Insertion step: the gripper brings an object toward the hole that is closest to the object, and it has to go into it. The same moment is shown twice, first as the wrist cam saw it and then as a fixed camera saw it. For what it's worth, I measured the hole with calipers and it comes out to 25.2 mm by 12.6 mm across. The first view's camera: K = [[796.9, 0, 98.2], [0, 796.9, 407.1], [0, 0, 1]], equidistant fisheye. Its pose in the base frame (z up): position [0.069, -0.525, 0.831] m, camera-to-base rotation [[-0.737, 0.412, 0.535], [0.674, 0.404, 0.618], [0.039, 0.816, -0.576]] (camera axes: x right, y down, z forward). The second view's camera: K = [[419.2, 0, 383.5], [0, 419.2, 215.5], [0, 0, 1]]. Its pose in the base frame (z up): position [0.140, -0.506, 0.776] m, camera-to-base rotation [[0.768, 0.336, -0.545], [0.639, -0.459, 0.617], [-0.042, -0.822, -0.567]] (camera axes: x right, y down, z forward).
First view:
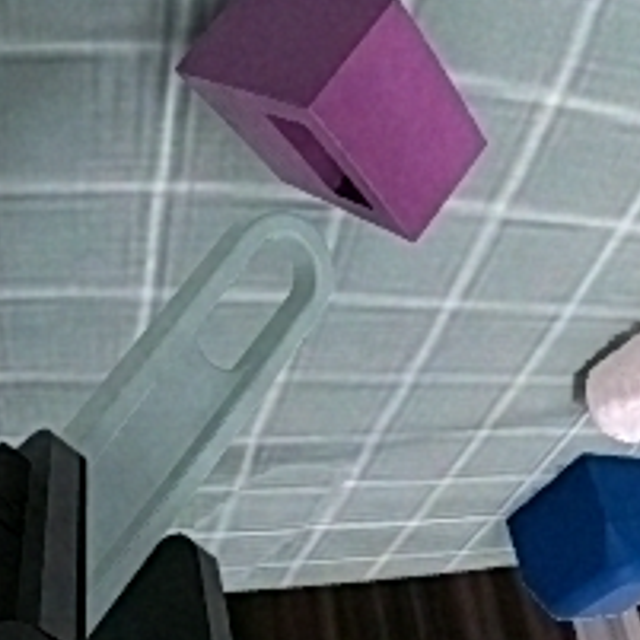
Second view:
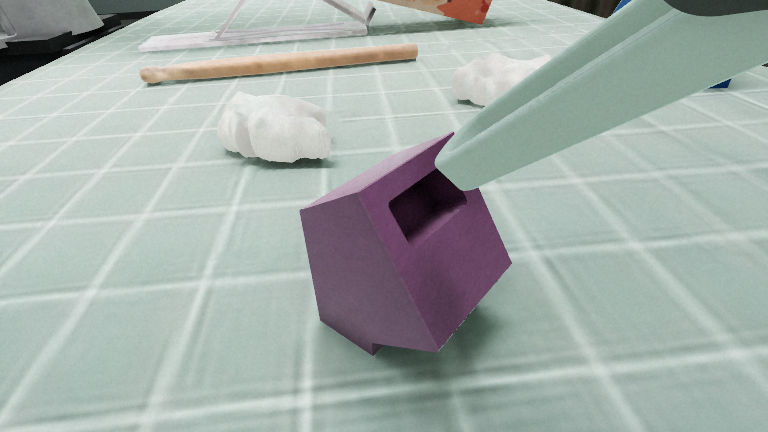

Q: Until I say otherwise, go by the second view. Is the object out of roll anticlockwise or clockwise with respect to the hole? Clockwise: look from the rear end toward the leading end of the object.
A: anticlockwise
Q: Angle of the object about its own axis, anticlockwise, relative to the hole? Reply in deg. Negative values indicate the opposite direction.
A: +14
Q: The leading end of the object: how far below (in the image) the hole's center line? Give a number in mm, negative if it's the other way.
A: -8.1
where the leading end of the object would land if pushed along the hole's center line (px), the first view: (351, 173)
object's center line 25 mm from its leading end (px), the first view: (220, 344)
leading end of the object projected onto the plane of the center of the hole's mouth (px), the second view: (415, 172)
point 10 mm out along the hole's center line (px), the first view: (287, 204)
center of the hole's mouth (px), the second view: (431, 203)
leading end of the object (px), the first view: (307, 229)
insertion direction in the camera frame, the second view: [-0.63, 0.14, 0.76]
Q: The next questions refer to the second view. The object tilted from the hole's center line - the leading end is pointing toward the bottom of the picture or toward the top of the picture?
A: down
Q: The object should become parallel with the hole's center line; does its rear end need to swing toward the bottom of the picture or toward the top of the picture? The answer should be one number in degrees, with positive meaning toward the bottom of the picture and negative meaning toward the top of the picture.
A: +8
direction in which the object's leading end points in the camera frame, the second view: [-0.45, 0.23, 0.87]
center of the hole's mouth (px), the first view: (320, 161)
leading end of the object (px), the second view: (455, 159)
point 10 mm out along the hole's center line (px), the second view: (463, 195)
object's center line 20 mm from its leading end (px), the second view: (524, 119)
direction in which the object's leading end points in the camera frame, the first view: [0.62, -0.78, 0.08]
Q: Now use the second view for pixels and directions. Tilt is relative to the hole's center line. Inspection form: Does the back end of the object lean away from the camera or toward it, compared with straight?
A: The back end leans 11° toward the camera.
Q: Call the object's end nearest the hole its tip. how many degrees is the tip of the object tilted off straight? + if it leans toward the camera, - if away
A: -11°
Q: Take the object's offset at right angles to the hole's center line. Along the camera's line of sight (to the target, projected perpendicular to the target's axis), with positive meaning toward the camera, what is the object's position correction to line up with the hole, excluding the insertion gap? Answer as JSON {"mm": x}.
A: {"mm": -2.4}
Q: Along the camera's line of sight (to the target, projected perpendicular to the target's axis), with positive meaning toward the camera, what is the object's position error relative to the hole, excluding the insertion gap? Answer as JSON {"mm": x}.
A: {"mm": 2.4}
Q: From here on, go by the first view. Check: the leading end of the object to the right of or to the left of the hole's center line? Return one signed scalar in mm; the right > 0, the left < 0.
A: +5.4
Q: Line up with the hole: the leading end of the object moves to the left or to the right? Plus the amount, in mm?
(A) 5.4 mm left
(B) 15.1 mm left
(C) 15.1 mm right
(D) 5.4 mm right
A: A
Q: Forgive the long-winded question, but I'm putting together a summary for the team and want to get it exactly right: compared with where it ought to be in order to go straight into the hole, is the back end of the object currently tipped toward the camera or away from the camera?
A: Toward
